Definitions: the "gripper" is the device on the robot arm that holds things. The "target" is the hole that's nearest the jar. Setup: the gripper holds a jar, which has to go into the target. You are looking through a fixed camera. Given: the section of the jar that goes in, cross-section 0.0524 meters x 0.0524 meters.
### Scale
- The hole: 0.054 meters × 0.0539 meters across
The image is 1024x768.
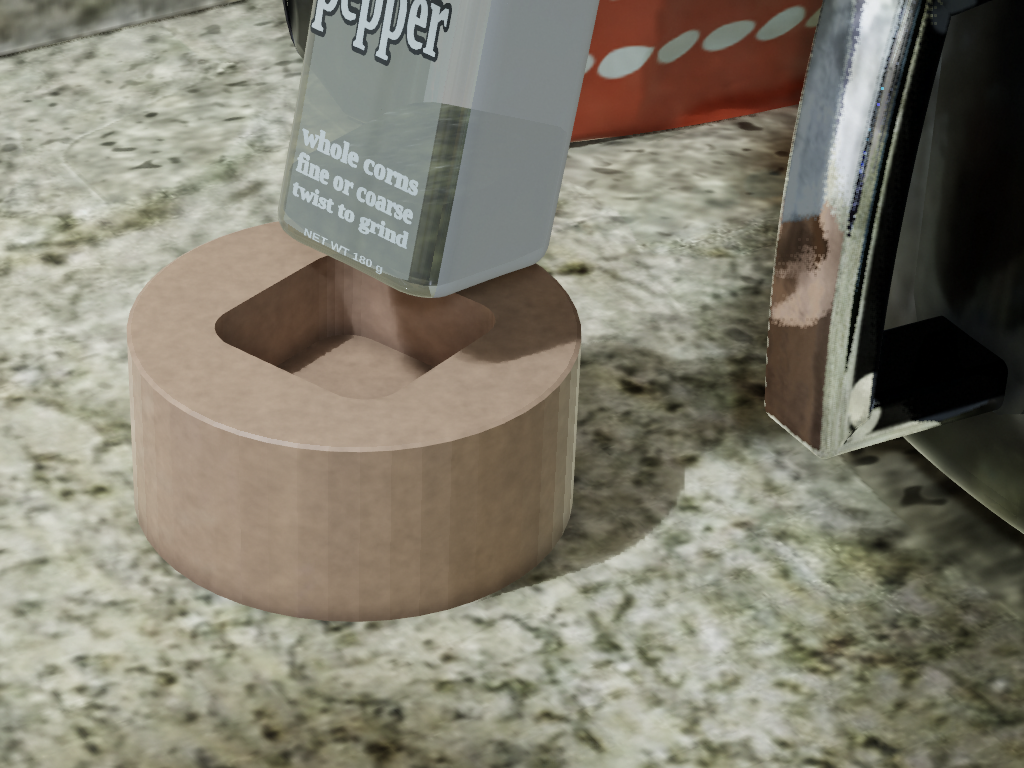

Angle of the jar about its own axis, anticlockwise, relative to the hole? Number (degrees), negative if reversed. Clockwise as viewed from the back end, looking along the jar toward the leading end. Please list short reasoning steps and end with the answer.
Across its leading end, its midline runs from [332, 209] to [488, 285]
Matched to the hole, that would run from [331, 209] to [489, 285]
So it's rolled about 1° clockwise
Answer: -1

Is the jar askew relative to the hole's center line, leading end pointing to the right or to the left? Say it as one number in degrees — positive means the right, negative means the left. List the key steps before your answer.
Leading end at [409, 247]
50 mm back along its center line: [444, 51]
If it were straight, that would be at [412, 58]
The difference has a component of 32.9 px to the right
At about 4.33 px/mm, that's 32.9 / 4.33 = 7.6 mm
Its back end leans asin(7.6 / 50) = 9° that way, so its leading end points to the left
Answer: -9

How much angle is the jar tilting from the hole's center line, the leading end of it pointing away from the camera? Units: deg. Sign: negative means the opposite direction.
-6

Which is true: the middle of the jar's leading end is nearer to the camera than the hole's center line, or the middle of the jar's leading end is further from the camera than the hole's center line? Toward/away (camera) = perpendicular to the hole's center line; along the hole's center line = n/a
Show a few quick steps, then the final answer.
Leading end at [409, 247], hole at [355, 323]
Gap along the axis ≈ 17.9 mm
Pushed straight in, it lands at [408, 311]
Its miss has a component of 13.0 px further from the camera
Scale that way ≈ 2.15 px/mm
Offset = 13.0 / 2.15 = 6.0 mm
Answer: Further

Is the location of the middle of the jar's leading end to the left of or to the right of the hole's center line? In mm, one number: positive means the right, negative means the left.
12.8

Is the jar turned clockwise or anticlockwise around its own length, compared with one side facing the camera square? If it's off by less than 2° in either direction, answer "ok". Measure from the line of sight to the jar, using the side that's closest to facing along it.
Clockwise

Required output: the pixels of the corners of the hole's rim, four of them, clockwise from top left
[195, 329], [342, 244], [512, 317], [369, 409]

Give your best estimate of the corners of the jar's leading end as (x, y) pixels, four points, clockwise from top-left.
[265, 230], [395, 190], [550, 263], [423, 309]

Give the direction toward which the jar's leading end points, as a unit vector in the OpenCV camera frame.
[-0.18, 0.89, 0.43]

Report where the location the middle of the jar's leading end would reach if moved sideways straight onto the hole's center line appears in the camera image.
[355, 259]
